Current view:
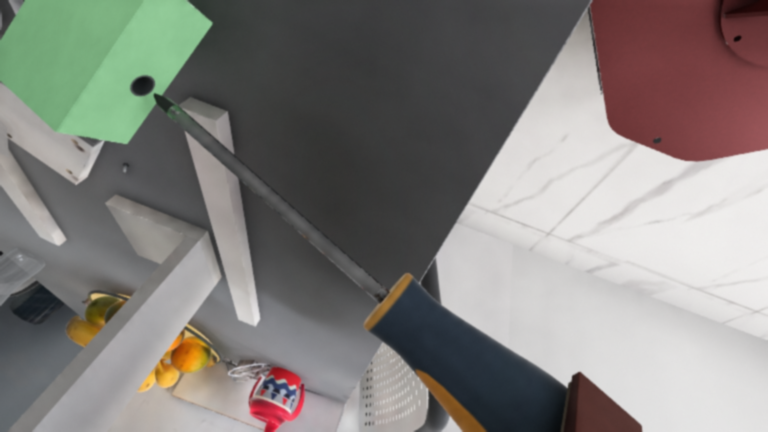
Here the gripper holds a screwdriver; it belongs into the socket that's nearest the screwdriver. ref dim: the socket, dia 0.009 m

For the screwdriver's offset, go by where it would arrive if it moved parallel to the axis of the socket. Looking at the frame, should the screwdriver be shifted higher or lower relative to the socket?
Lower
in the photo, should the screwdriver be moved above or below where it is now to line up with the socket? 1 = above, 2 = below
2
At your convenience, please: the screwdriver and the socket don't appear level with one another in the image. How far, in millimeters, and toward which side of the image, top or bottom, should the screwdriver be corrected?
Toward the bottom, 0.8 mm
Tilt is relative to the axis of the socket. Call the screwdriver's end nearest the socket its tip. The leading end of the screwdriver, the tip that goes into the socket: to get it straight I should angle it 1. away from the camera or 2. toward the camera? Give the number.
2
